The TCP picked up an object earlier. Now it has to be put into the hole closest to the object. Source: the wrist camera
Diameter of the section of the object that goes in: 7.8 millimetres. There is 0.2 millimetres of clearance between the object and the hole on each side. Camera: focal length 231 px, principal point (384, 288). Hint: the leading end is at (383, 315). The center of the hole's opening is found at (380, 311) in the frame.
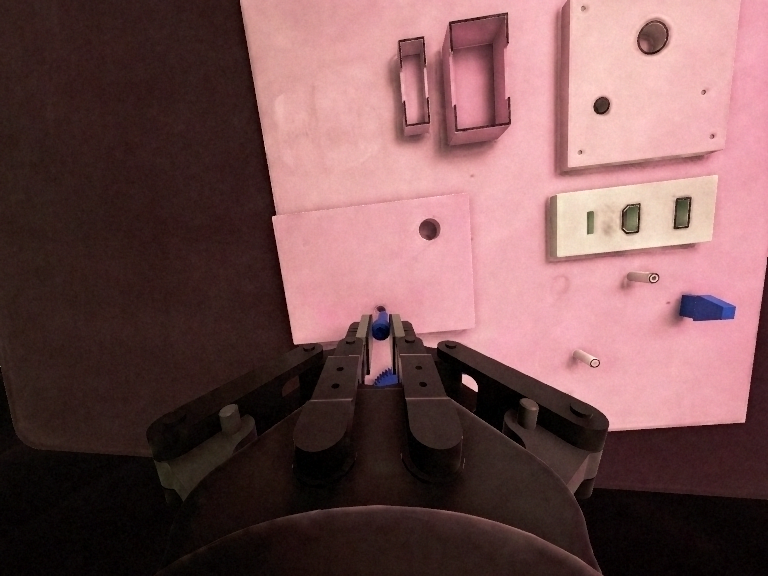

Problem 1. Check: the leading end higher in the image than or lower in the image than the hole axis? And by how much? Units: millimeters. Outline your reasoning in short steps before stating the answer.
Leading end at (383, 315), hole at (380, 311)
Gap along the axis ≈ 12.2 mm
Pushed straight in, it lands at (383, 311)
Its miss has a component of 0.6 px toward the bottom of the picture
Scale that way ≈ 1.22 px/mm
Offset = 0.6 / 1.22 = 0.5 mm
Answer: 0.5 mm lower
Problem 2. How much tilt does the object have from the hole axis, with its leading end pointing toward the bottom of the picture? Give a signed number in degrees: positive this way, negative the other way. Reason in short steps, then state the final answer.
Leading end at (383, 315)
20 mm back along its center line: (381, 327)
If it were straight, that would be at (382, 324)
The difference has a component of 3.6 px toward the bottom of the picture
At about 1.45 px/mm, that's 3.6 / 1.45 = 2.5 mm
Its tail end leans asin(2.5 / 20) = 7° that way, so its leading end points toward the top of the picture
Answer: -7
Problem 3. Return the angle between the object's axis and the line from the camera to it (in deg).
23
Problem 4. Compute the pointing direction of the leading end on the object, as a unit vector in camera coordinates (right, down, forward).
[0.06, -0.27, 0.96]
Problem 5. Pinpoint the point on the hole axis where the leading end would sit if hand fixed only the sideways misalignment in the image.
(379, 315)
